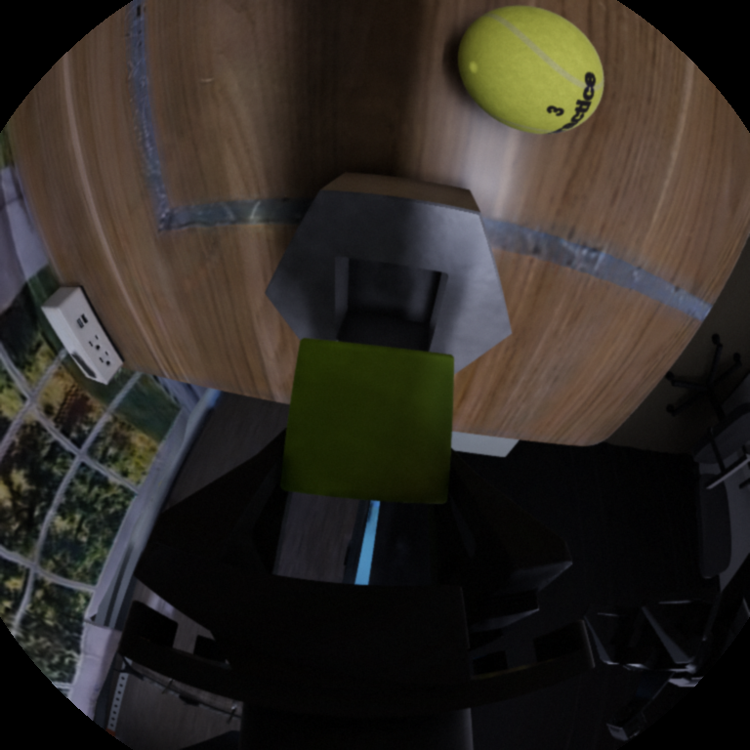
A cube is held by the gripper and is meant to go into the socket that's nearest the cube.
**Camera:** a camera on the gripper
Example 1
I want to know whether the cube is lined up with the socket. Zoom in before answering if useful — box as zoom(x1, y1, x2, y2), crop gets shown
zoom(160, 220, 520, 580)
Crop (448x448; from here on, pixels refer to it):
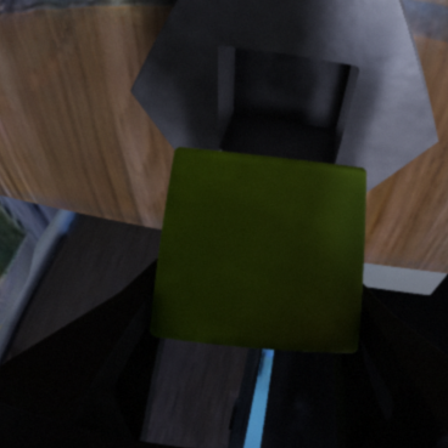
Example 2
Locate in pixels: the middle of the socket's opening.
(281, 111)
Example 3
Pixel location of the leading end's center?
(265, 182)
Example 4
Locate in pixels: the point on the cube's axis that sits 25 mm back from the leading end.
(258, 252)
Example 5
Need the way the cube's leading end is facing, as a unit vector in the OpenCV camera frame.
[0.09, -0.96, 0.26]
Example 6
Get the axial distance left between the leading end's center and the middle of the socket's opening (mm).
45.2
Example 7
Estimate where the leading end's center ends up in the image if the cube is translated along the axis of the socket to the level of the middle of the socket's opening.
(282, 110)
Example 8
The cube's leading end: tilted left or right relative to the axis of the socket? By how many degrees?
8 degrees left
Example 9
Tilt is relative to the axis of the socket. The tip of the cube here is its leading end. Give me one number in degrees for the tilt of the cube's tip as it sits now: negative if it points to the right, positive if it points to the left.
+8°
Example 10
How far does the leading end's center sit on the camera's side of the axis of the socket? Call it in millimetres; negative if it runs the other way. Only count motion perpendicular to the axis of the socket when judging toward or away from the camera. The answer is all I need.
1.0
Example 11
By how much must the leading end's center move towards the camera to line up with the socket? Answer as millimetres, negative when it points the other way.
-1.0
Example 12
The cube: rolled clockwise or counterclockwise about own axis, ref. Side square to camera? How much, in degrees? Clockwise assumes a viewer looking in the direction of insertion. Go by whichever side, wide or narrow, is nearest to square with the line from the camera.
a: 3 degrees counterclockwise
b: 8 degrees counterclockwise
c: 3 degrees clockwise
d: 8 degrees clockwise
c
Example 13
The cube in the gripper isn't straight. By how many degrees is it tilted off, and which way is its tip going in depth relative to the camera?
26°, tip toward the camera
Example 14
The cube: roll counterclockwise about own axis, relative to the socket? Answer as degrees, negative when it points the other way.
-4
